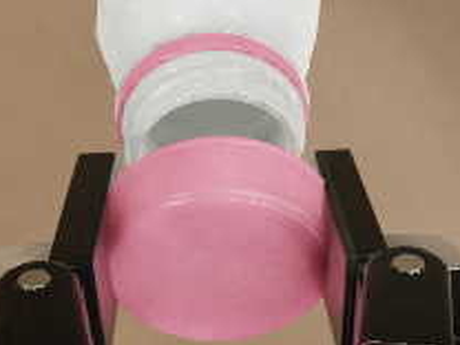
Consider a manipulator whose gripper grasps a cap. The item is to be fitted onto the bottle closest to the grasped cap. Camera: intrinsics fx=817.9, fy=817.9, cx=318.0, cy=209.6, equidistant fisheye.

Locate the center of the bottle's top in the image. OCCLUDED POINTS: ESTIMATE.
(215, 160)
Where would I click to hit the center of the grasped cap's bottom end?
(218, 224)
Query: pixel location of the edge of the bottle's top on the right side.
(302, 154)
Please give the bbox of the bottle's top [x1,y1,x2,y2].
[129, 90, 301, 220]
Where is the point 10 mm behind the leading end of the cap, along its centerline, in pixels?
(220, 267)
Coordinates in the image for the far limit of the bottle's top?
(219, 220)
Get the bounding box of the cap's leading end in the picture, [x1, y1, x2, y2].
[102, 135, 334, 296]
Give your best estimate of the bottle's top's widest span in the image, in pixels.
173 px
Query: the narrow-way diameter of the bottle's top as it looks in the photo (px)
129 px
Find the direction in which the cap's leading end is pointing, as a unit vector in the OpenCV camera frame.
[-0.12, -0.71, 0.69]
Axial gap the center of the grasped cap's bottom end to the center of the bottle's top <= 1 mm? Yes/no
no
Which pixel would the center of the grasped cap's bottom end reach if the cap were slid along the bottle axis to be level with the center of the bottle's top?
(212, 141)
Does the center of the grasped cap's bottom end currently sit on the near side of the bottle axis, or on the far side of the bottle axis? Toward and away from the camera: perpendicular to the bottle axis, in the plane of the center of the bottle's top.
near side
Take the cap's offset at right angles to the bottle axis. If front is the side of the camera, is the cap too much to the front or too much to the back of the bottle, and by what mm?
Too much to the front, 5.0 mm.
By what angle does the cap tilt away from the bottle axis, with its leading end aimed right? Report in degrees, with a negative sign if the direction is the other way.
+1
